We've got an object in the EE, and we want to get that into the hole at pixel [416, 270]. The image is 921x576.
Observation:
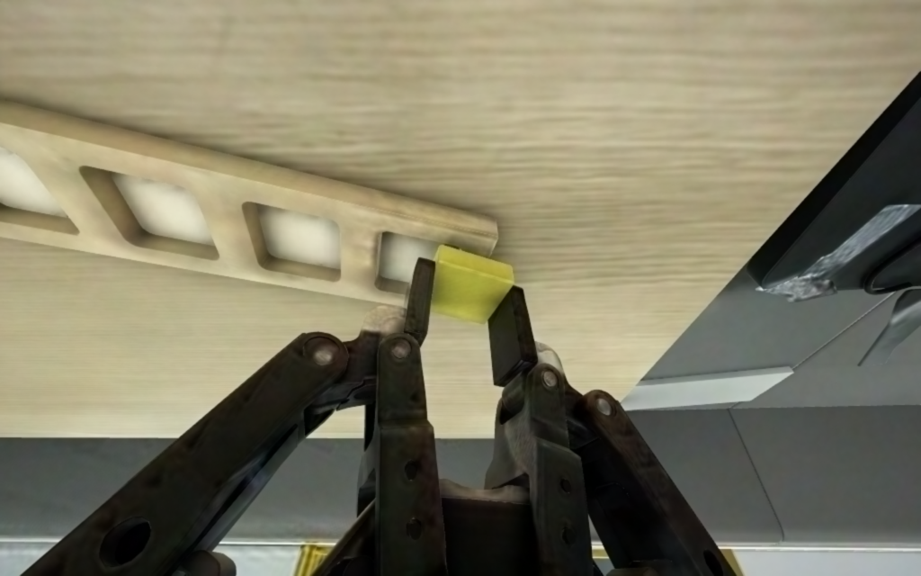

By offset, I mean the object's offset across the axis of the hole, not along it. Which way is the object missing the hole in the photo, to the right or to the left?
It's missing it to the right.

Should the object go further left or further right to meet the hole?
left

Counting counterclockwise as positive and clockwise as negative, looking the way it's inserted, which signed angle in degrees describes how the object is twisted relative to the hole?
-6°

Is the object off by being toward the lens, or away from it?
Toward the lens, 2.9 mm.

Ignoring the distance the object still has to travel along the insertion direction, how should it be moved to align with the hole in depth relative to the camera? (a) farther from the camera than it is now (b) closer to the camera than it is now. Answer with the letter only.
a

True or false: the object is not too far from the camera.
True
